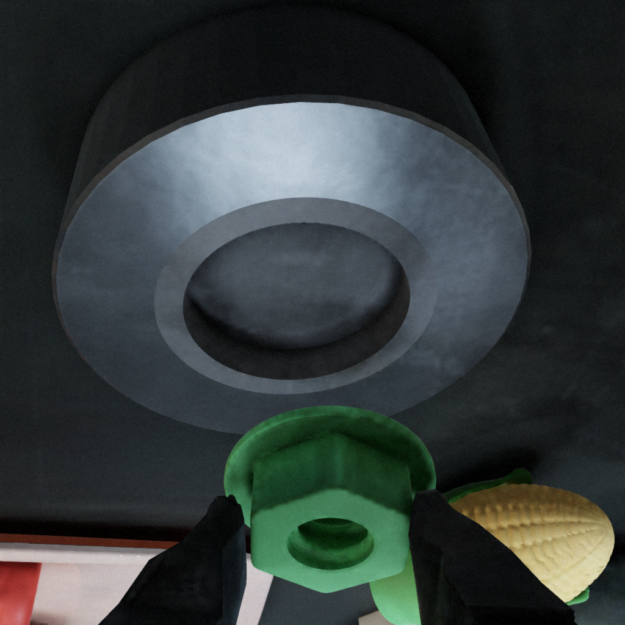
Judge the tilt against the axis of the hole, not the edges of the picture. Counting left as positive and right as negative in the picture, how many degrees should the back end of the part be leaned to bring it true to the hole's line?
-5°
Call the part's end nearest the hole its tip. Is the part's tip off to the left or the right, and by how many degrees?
The right, 5°
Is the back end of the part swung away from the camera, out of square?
No
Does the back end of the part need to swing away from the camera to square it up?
Yes
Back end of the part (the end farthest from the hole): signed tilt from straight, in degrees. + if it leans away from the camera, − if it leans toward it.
-11°
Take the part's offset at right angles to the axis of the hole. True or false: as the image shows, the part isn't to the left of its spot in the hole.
True
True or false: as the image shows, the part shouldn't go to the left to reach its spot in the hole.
False
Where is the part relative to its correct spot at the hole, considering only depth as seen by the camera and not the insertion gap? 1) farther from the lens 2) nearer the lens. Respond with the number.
1
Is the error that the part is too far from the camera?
Yes
